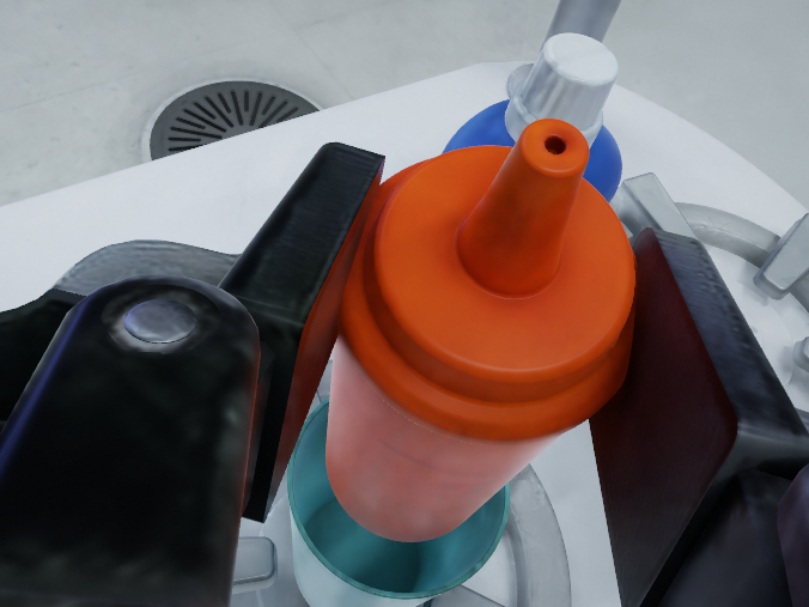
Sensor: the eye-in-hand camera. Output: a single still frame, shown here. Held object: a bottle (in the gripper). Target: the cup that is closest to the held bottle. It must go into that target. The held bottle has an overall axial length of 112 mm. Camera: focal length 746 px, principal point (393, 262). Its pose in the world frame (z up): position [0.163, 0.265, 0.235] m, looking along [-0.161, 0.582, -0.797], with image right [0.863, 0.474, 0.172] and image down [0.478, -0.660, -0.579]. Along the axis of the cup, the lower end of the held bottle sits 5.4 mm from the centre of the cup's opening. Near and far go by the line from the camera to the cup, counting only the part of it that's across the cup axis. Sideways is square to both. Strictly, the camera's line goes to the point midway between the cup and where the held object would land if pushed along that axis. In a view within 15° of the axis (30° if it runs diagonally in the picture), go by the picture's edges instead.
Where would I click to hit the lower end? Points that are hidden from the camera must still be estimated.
(408, 455)
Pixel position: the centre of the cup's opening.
(401, 477)
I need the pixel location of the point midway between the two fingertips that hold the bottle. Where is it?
(487, 259)
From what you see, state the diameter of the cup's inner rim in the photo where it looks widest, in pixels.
219
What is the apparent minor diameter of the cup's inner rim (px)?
204
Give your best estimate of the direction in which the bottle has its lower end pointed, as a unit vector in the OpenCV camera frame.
[-0.09, 0.45, 0.89]
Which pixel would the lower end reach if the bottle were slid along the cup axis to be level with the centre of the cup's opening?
(403, 464)
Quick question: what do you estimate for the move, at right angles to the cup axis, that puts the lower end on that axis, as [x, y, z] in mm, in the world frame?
[0.9, -2.8, 0.0]
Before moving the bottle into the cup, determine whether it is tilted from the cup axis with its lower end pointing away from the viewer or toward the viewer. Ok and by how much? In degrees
9.9° away
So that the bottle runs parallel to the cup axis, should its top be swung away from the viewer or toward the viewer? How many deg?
9.9° away
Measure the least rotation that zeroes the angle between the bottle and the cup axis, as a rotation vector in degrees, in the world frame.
[-10, 0, 0]
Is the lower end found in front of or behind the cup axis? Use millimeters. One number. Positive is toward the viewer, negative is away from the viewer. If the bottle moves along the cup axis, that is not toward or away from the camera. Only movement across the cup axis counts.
-2.8
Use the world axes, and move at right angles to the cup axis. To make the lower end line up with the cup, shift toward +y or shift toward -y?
-y
